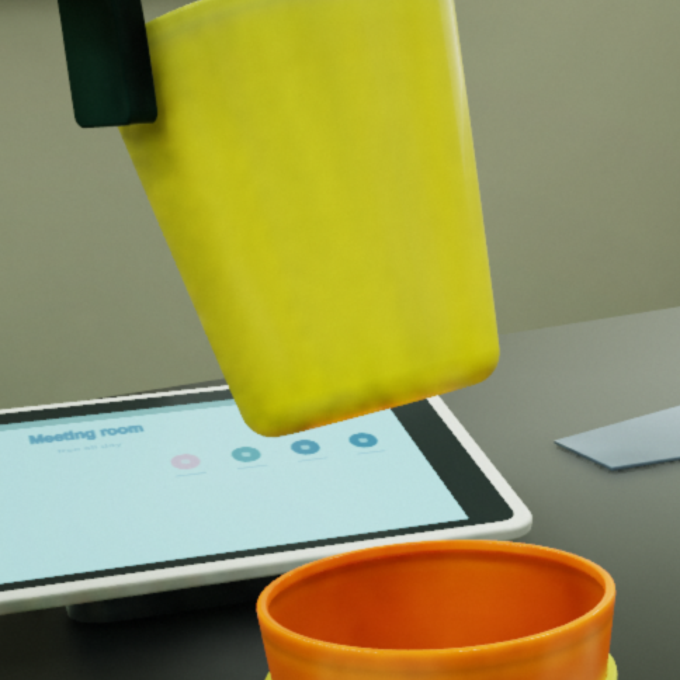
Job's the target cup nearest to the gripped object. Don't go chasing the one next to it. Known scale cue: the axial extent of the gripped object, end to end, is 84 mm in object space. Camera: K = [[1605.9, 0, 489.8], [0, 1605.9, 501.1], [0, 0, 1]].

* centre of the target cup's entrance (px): (436, 589)
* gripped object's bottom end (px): (378, 410)
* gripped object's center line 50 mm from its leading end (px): (317, 185)
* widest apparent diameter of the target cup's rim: 337 px
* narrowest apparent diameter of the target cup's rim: 106 px
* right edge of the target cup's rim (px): (604, 580)
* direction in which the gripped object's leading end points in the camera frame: [0.26, 0.96, 0.06]

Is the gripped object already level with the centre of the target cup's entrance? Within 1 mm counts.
no
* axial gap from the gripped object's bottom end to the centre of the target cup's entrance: 38 mm
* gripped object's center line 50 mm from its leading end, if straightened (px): (364, 175)
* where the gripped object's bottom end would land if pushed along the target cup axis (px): (388, 578)

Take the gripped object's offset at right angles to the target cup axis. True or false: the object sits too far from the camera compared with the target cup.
True

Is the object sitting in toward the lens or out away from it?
out

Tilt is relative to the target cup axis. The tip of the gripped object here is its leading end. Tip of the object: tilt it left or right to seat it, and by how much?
Left by 12.0°

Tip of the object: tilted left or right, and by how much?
Right by 12.0°

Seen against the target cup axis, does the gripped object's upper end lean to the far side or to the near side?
far side

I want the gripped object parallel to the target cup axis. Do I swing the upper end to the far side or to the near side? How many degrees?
near side, 12.1 deg
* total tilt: 17.0 deg
